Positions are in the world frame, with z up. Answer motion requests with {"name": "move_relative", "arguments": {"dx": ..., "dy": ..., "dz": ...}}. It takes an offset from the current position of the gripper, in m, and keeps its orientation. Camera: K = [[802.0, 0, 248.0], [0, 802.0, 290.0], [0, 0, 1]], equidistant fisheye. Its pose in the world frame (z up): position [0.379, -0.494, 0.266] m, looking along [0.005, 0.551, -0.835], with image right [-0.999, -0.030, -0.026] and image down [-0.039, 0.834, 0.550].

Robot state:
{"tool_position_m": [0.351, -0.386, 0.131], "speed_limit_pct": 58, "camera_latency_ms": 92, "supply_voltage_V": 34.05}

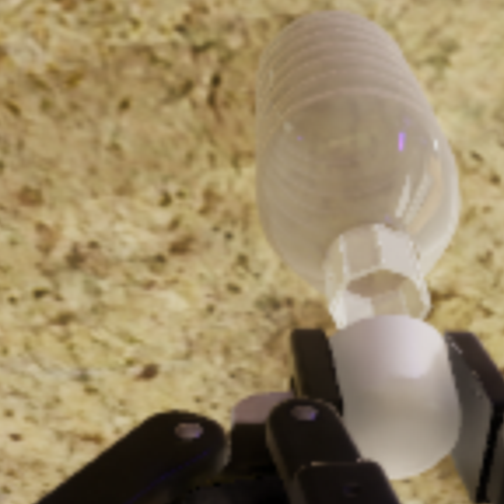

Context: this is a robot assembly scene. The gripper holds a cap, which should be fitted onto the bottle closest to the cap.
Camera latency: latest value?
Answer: 92 ms
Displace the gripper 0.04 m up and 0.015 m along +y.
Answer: {"name": "move_relative", "arguments": {"dx": 0.000, "dy": 0.015, "dz": 0.040}}
